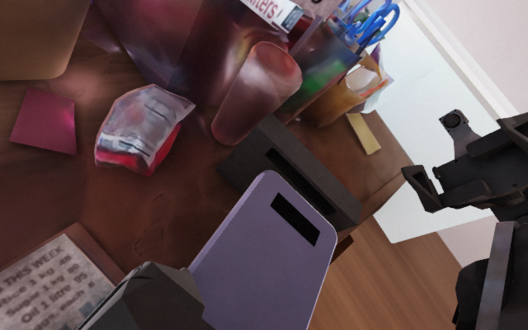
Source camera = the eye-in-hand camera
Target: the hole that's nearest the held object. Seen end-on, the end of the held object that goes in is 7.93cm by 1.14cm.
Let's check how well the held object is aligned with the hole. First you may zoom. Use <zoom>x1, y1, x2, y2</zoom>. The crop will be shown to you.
<zoom>150, 20, 460, 330</zoom>
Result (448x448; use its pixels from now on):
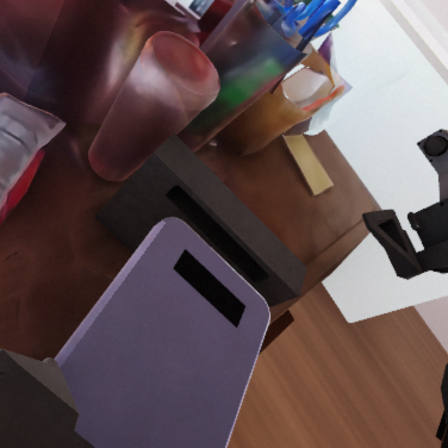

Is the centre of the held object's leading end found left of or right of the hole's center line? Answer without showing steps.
Right

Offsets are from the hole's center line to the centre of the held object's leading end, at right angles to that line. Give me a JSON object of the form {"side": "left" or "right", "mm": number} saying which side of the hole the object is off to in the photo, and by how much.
{"side": "right", "mm": 8}

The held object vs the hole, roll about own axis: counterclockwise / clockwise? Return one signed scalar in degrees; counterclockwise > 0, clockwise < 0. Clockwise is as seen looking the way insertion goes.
-0.9

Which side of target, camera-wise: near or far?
Near.

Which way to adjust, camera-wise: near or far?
Far.

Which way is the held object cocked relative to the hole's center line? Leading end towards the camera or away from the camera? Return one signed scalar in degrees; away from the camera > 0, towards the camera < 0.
-4.8

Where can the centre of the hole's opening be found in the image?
(217, 235)

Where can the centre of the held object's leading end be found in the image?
(218, 262)

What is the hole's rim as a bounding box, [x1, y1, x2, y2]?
[164, 183, 271, 284]

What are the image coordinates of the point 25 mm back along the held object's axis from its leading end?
(200, 297)

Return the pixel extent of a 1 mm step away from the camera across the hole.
1.2

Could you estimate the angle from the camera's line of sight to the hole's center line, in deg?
43.3

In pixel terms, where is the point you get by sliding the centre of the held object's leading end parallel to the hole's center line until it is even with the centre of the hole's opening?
(234, 231)
